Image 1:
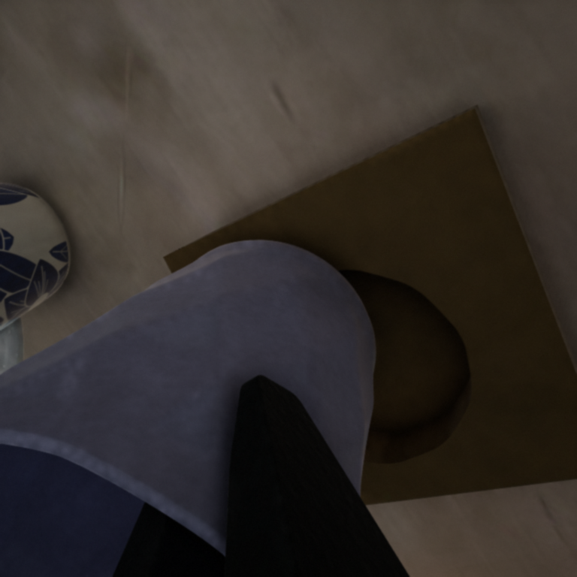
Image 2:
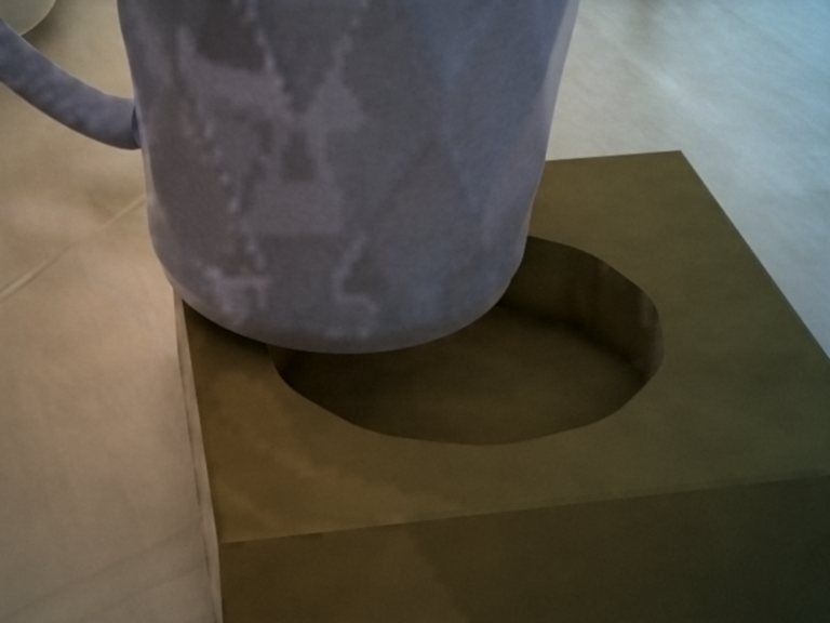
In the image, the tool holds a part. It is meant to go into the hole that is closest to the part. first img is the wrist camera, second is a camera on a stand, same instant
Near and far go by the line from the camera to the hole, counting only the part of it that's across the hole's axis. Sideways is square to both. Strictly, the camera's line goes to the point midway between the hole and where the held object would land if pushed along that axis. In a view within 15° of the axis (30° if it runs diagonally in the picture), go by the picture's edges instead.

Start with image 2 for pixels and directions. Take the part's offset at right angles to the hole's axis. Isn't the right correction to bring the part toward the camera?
Yes
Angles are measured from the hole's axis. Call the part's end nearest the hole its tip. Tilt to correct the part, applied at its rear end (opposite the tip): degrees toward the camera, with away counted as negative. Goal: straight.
-4°
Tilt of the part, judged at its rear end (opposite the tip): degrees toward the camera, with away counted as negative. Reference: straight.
4°
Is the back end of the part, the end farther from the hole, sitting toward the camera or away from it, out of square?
Toward the camera
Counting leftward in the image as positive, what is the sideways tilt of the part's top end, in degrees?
-3°
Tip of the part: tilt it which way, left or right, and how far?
3° to the right
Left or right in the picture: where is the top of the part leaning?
Right
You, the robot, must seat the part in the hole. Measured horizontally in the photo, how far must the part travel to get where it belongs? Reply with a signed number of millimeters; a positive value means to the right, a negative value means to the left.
+24 mm
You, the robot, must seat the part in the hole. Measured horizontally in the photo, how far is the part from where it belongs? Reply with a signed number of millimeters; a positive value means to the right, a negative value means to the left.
-24 mm
